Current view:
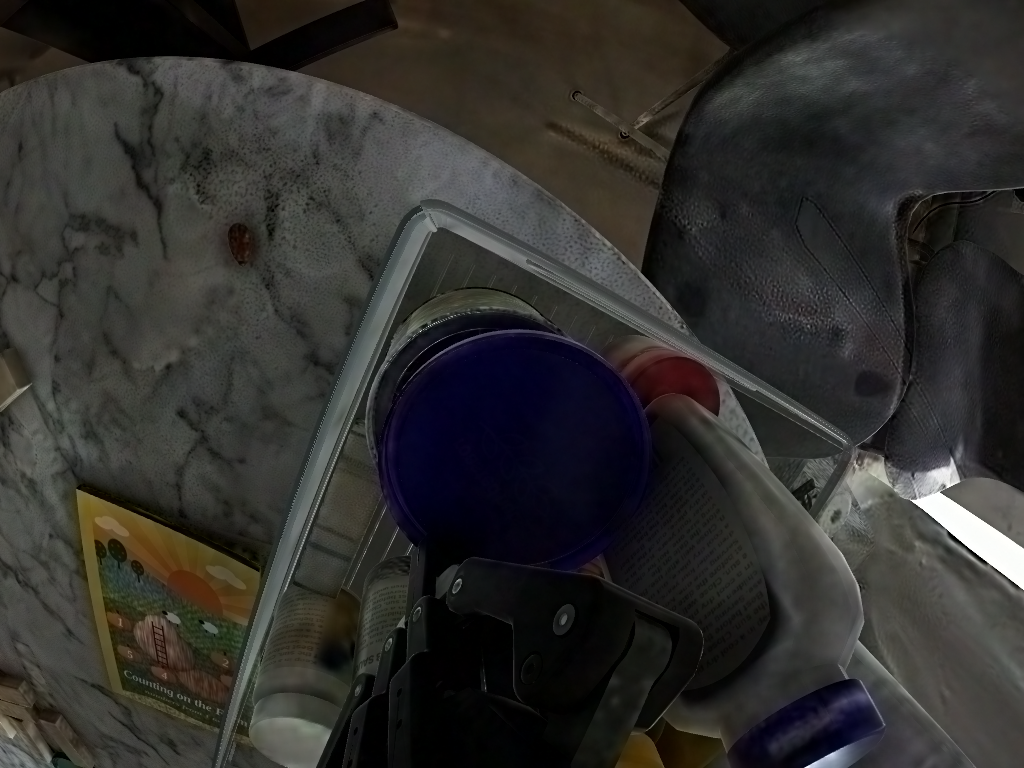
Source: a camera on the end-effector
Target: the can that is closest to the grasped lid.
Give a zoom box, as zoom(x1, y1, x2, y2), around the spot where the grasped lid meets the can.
zoom(170, 218, 720, 768)
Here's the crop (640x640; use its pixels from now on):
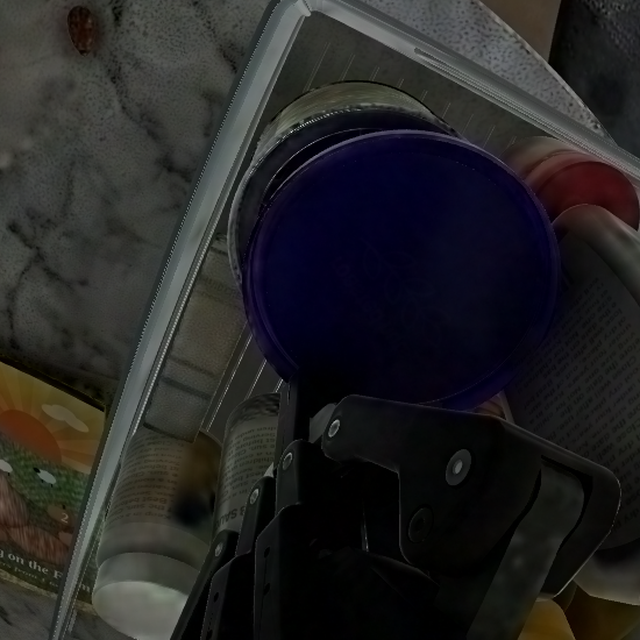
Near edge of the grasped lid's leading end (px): (360, 135)
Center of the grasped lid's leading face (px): (401, 283)
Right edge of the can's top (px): (505, 205)
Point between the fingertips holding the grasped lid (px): (320, 389)
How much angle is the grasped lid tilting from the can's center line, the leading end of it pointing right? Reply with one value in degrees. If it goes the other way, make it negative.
+3
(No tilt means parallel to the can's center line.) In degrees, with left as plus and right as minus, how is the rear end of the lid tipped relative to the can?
+3°
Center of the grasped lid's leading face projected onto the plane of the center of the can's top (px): (393, 258)
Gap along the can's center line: 18 mm
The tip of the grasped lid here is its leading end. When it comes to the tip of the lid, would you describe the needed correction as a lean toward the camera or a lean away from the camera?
Toward
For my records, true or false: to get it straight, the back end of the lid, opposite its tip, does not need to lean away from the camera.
False
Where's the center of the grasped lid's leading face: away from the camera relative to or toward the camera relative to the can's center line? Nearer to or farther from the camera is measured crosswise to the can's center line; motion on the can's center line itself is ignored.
Away
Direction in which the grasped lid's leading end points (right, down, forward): [-0.07, -0.26, 0.96]
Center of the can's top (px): (369, 245)
